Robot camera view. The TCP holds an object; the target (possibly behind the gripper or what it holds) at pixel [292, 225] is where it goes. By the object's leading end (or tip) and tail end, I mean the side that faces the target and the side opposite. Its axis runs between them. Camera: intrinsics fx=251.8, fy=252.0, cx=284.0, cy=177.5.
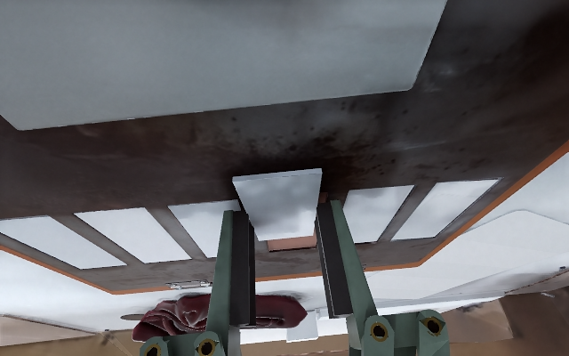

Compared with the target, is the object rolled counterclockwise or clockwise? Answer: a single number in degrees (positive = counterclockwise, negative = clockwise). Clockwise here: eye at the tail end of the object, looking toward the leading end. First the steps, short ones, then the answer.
Across its leading end, its midline runs from (248,214) to (315,207)
Matched to the target, that would run from (248,214) to (315,208)
So it's rolled about 2° counterclockwise
Answer: 2
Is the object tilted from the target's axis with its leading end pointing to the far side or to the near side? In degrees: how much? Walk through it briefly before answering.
If it were straight, the object would be seen about 61° from end-on
It's seen about 66° from end-on
Its tail end leans 66 - 61 = 5° to the far side, so its leading end points to the near side
Answer: 5° to the near side
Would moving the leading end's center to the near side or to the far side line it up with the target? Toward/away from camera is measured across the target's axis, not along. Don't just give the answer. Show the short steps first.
Leading end at (282,211), target at (292,225)
Gap along the axis ≈ 5.8 mm
Pushed straight on, it lands at (281,201)
Its miss has a component of 24.2 px to the near side
Scale that way ≈ 0.83 px/mm
Offset = 24.2 / 0.83 = 29.2 mm
Answer: Far side
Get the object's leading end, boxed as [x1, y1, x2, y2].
[232, 168, 321, 237]
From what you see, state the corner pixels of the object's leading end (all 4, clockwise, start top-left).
(232,176), (321,168), (312,232), (258,237)
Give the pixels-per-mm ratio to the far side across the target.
0.7
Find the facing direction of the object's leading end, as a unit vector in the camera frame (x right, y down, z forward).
[-0.09, -0.85, 0.52]
